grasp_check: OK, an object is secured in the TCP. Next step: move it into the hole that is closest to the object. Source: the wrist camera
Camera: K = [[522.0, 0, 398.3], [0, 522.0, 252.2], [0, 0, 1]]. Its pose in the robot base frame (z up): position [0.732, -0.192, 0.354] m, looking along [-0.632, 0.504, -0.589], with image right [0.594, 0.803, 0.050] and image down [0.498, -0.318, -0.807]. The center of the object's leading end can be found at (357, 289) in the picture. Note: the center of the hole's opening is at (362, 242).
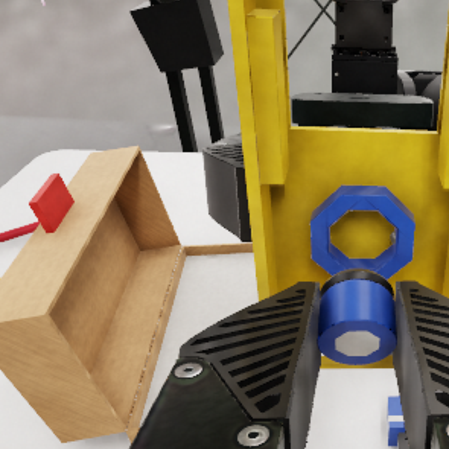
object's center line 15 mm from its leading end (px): (357, 330)
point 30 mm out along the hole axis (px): (363, 292)
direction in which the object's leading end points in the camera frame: [-0.06, -0.72, 0.69]
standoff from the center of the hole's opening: 29.5 mm
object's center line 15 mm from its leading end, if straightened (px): (357, 321)
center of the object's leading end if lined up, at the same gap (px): (363, 291)
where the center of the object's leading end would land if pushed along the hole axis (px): (356, 240)
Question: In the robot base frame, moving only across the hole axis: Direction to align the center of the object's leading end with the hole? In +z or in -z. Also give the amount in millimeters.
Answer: -z, 0.6 mm
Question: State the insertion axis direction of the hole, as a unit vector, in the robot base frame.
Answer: [-0.84, 0.54, -0.09]
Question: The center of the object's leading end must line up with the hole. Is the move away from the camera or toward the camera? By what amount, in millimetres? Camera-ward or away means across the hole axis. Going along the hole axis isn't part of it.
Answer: away, 0.6 mm
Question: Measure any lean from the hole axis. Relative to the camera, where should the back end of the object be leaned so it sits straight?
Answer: Toward the camera
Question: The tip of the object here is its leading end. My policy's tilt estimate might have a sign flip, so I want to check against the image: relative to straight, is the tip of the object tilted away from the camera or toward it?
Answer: The tip is tilted toward the camera.
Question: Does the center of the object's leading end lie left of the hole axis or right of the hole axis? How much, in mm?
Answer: left, 2.0 mm
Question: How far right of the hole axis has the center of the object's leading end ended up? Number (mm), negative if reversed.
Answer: -2.0
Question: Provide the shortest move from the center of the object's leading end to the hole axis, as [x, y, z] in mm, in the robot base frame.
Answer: [1.1, 1.6, -0.6]
